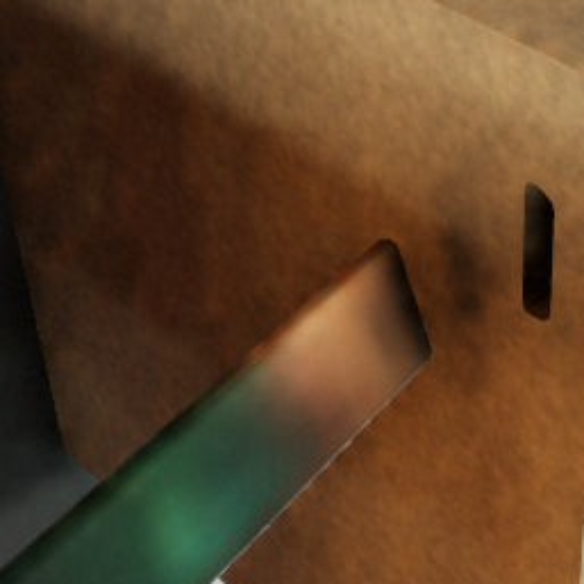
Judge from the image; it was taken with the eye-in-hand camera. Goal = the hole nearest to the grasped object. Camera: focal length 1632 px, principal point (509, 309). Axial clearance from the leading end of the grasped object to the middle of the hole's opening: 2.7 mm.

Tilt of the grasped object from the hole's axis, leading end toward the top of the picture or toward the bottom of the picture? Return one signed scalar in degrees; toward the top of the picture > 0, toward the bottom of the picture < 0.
9
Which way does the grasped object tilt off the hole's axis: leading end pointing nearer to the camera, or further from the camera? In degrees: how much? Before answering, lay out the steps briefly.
If it were straight, the grasped object would be seen about 58° from end-on
It's seen about 46° from end-on
Its tail end leans 58 - 46 = 12° nearer to the camera, so its leading end points further from the camera
Final answer: 12° further
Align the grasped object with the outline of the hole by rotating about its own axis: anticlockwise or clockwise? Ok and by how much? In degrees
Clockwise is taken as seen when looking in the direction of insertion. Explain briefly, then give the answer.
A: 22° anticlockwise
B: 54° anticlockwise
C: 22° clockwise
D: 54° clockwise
Across its leading end, its midline runs from (391, 233) to (433, 353)
Matched to the hole, that would run from (413, 237) to (411, 349)
So it's rolled about 22° anticlockwise
Final answer: C
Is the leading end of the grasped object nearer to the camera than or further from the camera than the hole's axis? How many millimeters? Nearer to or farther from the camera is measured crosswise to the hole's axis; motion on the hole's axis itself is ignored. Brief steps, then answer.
Leading end at (412, 294), hole at (537, 254)
Gap along the axis ≈ 2.7 mm
Pushed straight in, it lands at (445, 273)
Its miss has a component of 87.3 px further from the camera
Scale that way ≈ 10.29 px/mm
Offset = 87.3 / 10.29 = 8.5 mm
Final answer: 8.5 mm further
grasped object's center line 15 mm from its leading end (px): (261, 443)
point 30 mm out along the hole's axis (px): (74, 559)
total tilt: 15°
